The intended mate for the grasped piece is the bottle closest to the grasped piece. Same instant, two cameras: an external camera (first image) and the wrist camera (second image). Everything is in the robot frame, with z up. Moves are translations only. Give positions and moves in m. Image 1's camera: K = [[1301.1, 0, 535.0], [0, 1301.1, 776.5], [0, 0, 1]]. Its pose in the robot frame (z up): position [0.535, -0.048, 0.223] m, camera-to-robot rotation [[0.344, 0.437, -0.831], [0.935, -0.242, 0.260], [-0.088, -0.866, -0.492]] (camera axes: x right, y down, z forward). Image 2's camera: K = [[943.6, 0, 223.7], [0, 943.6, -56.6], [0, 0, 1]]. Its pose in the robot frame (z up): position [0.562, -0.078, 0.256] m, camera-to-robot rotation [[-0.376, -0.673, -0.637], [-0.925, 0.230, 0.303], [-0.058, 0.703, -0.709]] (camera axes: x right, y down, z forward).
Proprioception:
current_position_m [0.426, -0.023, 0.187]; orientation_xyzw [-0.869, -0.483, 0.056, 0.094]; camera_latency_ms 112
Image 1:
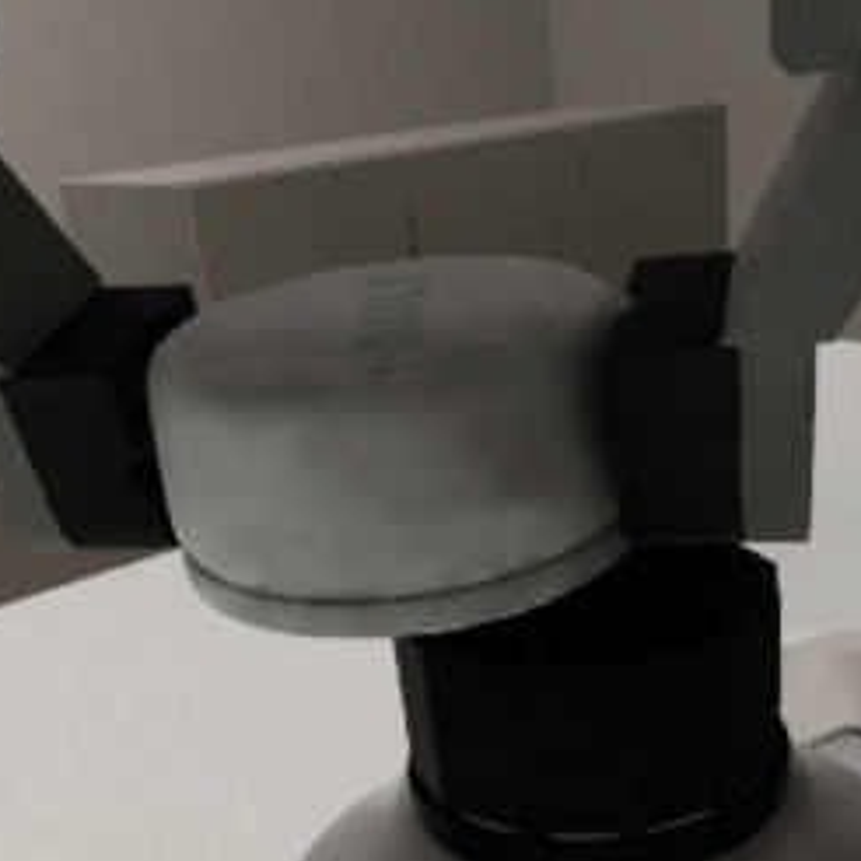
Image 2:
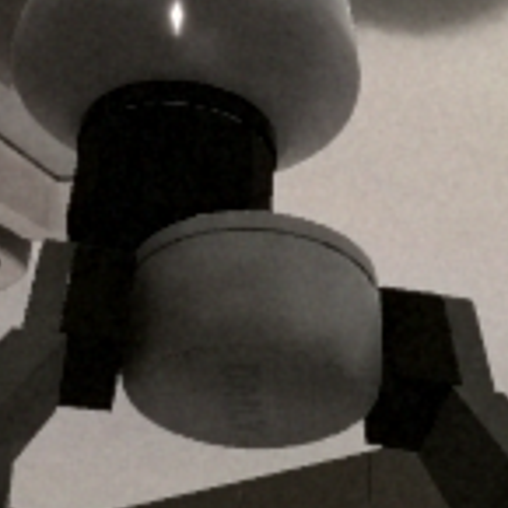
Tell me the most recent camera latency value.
112 ms

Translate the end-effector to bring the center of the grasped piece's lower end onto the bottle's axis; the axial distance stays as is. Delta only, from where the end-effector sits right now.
[0.007, 0.013, 0.000]

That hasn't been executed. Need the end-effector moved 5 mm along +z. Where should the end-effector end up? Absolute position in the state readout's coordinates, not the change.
[0.426, -0.023, 0.192]
